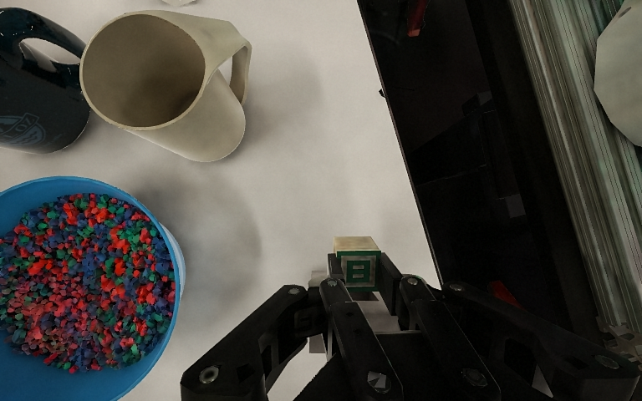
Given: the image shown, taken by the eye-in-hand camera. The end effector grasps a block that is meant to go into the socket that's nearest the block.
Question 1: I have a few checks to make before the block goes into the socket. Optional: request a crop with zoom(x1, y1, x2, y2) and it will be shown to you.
zoom(300, 220, 410, 330)
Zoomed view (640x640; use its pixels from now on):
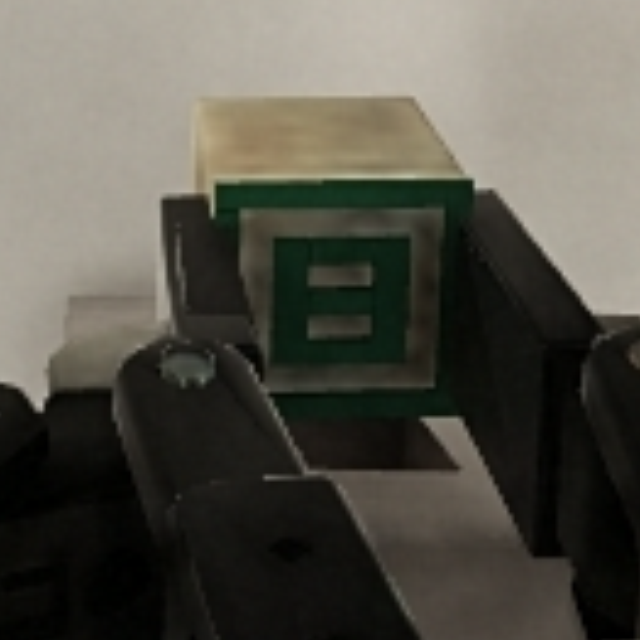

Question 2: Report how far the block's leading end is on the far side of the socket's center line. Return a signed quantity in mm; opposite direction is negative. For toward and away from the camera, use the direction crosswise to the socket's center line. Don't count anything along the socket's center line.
-7

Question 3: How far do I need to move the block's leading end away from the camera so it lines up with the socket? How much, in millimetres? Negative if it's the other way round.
7

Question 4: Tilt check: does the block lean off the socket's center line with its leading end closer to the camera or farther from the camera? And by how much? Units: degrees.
farther, 15°

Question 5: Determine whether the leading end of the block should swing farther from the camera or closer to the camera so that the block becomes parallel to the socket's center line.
closer

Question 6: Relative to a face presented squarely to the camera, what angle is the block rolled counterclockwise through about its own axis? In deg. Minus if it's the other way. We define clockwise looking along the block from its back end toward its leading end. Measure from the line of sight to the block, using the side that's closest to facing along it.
10
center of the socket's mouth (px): (315, 430)
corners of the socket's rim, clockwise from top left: (187, 393), (405, 398), (464, 472), (207, 467)
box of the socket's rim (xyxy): [187, 393, 464, 472]
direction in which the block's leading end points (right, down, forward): [0.00, 0.98, 0.20]
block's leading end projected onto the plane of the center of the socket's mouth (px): (313, 447)
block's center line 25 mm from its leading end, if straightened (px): (320, 146)
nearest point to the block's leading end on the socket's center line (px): (317, 341)
